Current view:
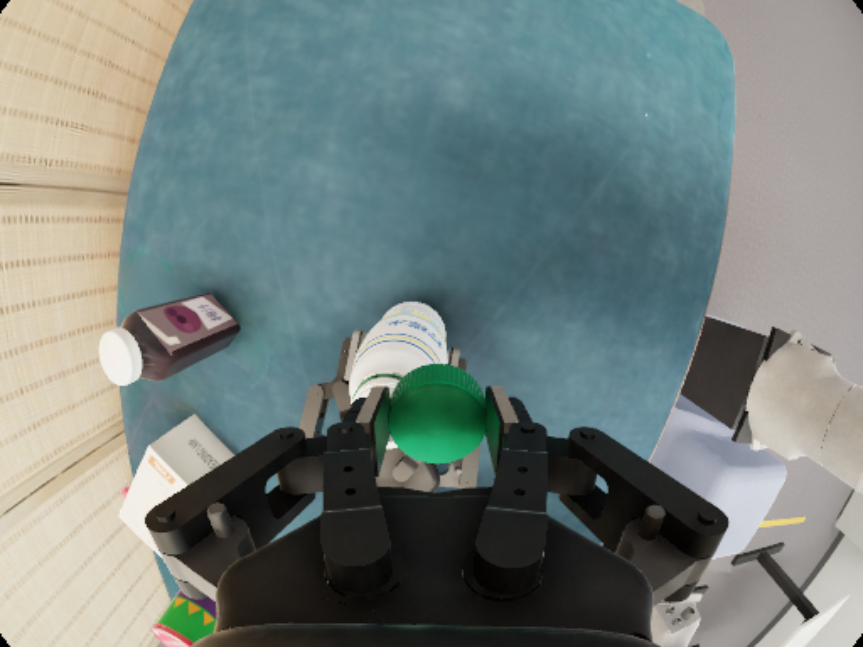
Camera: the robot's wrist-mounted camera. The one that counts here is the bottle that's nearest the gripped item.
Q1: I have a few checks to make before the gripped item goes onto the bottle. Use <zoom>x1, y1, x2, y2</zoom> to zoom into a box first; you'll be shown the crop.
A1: <zoom>340, 260, 600, 520</zoom>
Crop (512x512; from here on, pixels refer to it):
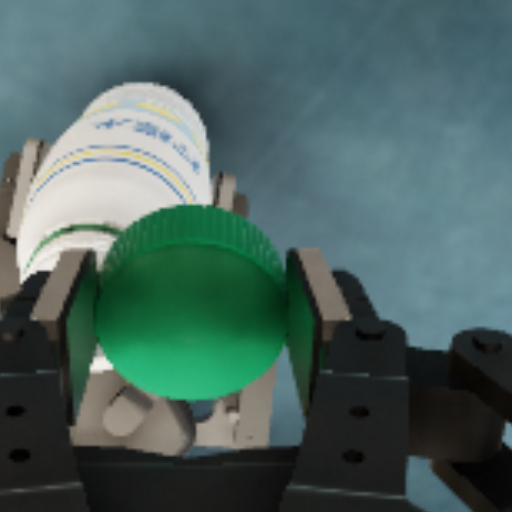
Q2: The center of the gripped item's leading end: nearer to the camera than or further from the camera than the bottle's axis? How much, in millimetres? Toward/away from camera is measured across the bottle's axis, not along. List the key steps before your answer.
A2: Leading end at (192, 286), bottle at (84, 314)
Gap along the axis ≈ 10.8 mm
Pushed straight on, it lands at (192, 268)
Its miss has a component of 66.5 px nearer to the camera
Scale that way ≈ 3.66 px/mm
Offset = 66.5 / 3.66 = 18.2 mm
Answer: 18.2 mm nearer
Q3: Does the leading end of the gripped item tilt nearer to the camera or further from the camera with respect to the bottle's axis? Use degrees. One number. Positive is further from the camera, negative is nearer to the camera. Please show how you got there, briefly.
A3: Leading end at (192, 286)
10 mm back along its center line: (191, 310)
If it were straight, that would be at (191, 305)
The difference has a component of 4.6 px further from the camera
At about 4.16 px/mm, that's 4.6 / 4.16 = 1.1 mm
Its tail end leans asin(1.1 / 10) = 6° that way, so its leading end points nearer to the camera
Answer: -6
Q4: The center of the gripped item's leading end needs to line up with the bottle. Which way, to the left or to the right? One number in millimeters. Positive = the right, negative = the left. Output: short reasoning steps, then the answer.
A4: Leading end at (192, 286), bottle at (84, 314)
Gap along the axis ≈ 10.8 mm
Pushed straight on, it lands at (192, 268)
Its miss has a component of 97.4 px to the right
Scale that way ≈ 4.11 px/mm
Offset = 97.4 / 4.11 = 23.7 mm
Answer: -23.7
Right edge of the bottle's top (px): (152, 328)
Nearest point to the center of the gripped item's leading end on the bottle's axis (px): (77, 334)
